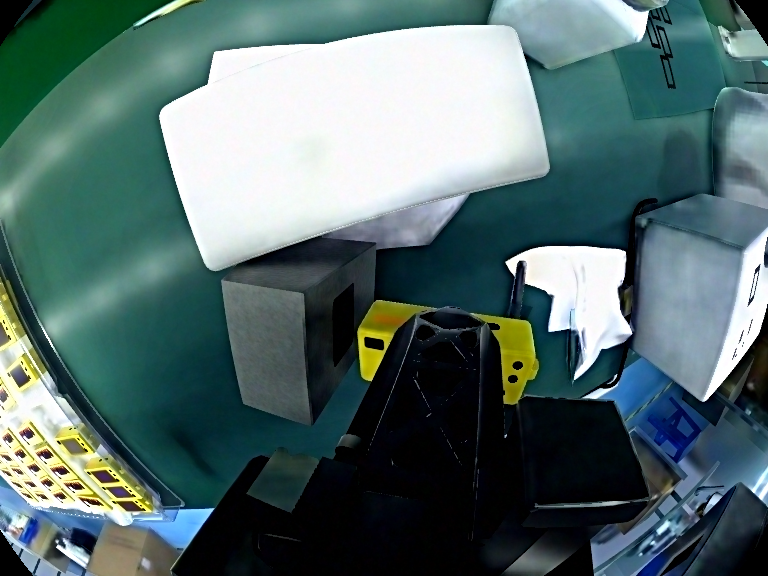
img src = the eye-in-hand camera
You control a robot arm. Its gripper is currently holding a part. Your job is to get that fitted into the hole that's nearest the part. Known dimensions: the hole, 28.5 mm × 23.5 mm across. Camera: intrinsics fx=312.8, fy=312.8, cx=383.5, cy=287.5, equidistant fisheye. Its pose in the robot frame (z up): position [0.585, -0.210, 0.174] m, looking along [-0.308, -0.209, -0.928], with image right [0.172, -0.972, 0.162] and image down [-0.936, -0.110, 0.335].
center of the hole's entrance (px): (344, 324)
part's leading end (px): (366, 339)
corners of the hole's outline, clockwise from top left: (332, 301), (354, 281), (353, 341), (333, 369)
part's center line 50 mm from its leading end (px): (497, 360)
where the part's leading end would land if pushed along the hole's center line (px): (341, 334)
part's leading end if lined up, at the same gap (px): (369, 328)
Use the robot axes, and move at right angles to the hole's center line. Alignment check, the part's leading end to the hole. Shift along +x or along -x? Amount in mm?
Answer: +x, 3.6 mm
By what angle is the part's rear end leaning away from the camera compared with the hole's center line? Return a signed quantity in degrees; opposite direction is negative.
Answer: -2
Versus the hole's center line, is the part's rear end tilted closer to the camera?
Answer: yes
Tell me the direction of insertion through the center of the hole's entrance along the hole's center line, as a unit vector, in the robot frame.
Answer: [-0.11, 0.91, -0.40]
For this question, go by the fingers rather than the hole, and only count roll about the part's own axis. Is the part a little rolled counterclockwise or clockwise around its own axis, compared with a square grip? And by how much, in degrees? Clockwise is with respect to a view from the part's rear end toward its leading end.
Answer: counterclockwise, 7°
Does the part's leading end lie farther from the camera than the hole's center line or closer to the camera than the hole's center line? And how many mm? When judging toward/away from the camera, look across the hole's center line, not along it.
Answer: closer, 0.7 mm
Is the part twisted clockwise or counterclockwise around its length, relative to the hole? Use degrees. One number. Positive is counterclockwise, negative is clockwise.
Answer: 11
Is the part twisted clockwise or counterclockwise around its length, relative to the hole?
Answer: counterclockwise
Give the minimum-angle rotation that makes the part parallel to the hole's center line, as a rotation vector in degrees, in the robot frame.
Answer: [2, 0, -1]
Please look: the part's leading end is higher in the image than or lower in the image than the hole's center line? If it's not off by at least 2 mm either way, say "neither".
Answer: lower
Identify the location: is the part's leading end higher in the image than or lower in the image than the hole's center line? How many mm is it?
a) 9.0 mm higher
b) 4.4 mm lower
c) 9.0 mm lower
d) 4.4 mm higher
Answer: b
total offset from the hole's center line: 4.4 mm
